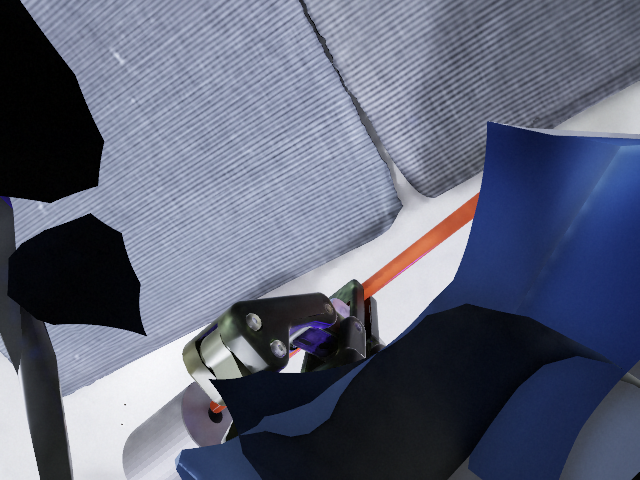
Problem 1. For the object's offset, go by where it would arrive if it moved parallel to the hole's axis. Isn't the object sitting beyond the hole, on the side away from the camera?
Yes
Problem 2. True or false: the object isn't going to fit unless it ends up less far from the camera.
True
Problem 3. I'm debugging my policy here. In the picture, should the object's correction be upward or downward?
Downward
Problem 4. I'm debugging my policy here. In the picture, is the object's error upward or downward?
Upward
